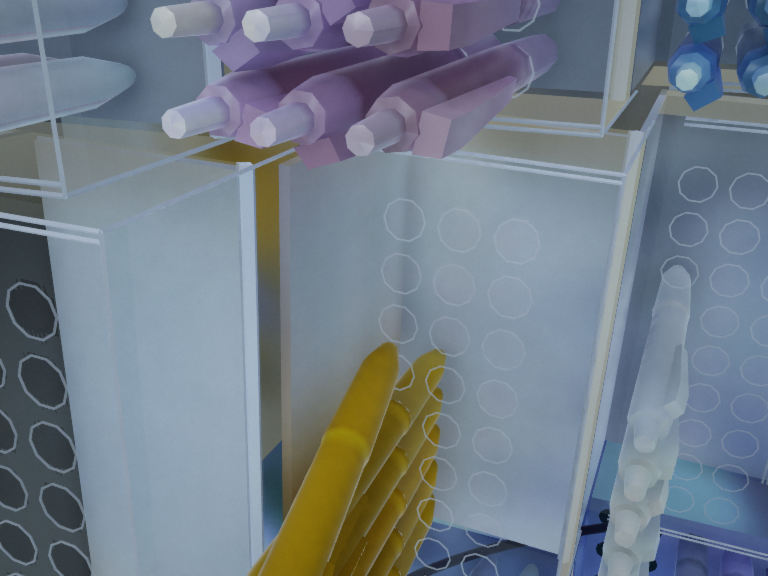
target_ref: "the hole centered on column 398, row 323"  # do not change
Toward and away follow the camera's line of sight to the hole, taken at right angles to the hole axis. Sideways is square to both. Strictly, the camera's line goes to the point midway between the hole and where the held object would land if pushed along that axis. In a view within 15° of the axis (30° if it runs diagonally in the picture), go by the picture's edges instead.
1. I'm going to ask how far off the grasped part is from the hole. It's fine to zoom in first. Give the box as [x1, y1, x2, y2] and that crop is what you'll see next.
[320, 260, 460, 400]
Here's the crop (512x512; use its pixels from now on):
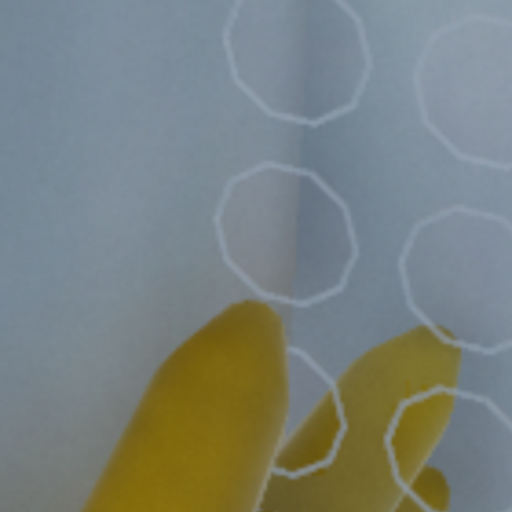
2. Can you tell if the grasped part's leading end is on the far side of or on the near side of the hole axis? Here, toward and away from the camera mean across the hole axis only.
far side
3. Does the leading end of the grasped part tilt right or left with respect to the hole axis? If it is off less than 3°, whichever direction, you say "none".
left
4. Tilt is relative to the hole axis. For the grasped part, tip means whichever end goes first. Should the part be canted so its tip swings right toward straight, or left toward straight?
Right
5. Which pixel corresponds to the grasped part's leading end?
(259, 312)
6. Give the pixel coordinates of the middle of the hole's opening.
(286, 233)
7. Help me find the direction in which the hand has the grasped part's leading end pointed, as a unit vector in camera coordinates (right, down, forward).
[0.22, -0.45, 0.87]
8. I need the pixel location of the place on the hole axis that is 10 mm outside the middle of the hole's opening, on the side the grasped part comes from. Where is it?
(240, 282)
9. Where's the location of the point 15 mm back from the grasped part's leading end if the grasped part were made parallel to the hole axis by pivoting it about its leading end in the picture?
(188, 392)
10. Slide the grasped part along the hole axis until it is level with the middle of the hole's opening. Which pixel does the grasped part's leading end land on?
(271, 299)
